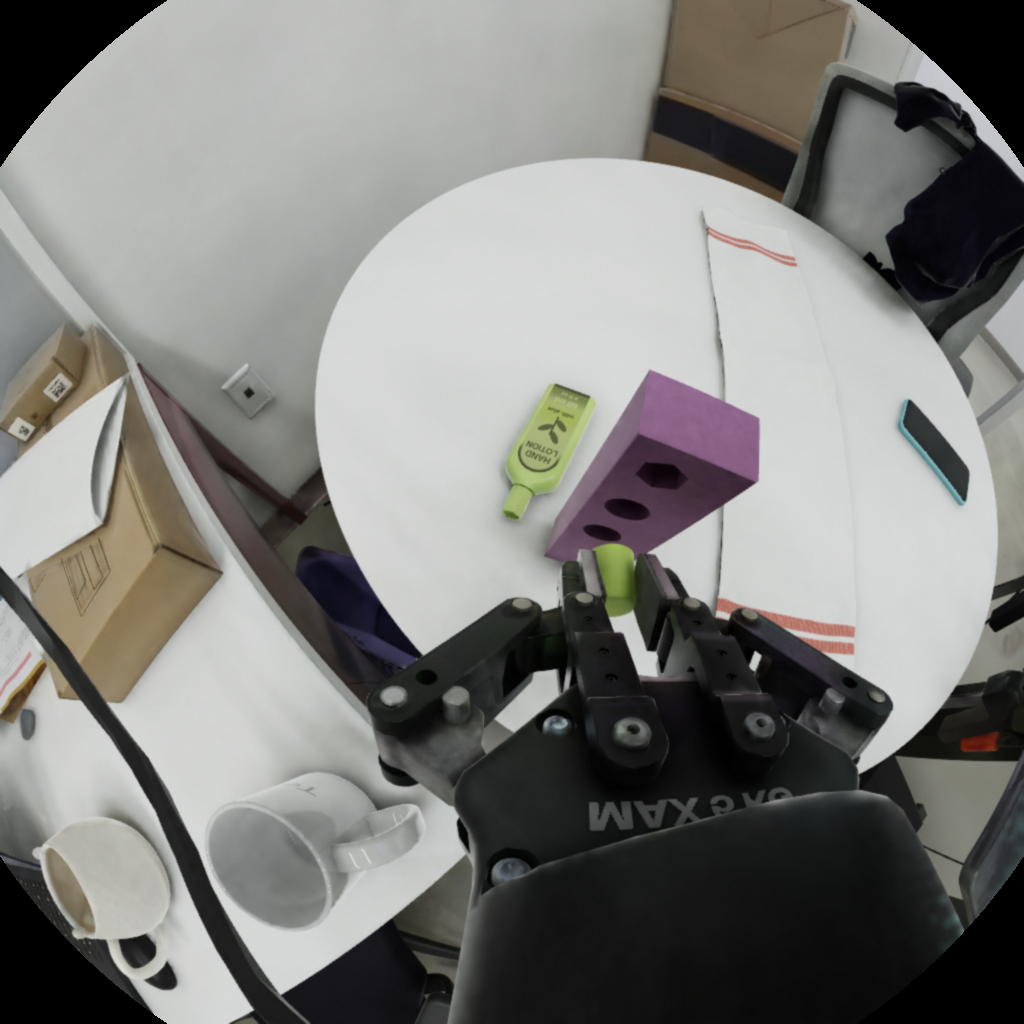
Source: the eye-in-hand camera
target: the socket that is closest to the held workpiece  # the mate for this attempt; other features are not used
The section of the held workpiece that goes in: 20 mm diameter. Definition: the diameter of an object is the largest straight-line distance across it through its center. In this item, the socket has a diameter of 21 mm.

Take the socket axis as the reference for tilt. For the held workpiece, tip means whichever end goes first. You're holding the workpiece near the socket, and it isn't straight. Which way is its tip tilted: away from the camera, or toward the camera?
away

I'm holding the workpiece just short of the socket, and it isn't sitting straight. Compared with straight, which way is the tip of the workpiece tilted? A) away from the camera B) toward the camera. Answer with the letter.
A

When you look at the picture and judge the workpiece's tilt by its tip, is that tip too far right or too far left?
The tip is too far left.

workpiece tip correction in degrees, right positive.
15

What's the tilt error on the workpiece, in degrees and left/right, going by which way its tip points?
15° left

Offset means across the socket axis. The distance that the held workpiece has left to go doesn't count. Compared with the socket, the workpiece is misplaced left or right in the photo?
Left

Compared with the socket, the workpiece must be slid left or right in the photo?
Right

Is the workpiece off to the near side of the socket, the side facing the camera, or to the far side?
near
